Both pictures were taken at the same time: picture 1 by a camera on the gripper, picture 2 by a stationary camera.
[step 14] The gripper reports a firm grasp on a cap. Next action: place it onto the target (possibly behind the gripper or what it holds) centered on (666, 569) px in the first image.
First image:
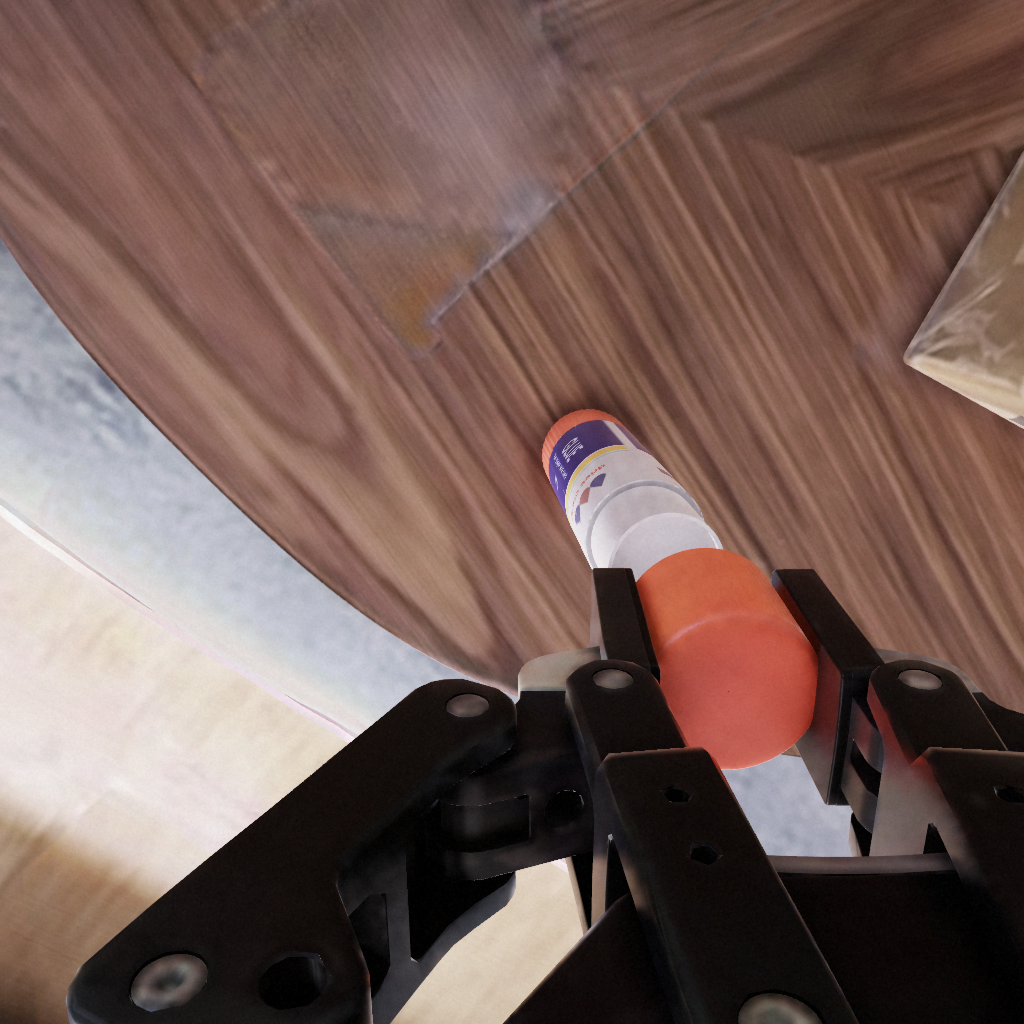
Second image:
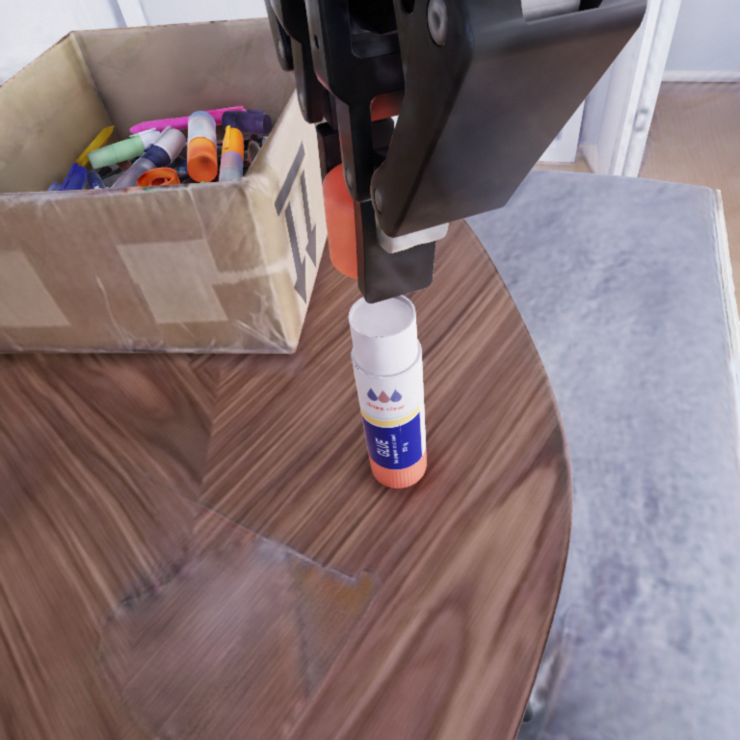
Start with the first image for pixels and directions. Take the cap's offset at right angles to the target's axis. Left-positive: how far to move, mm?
-1.2 mm

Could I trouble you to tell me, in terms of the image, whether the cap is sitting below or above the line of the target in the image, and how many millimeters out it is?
Above, 1.2 mm

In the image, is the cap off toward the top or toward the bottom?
Top

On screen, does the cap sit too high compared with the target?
Yes

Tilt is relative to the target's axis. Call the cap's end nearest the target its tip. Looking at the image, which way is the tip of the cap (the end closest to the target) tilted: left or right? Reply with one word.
right
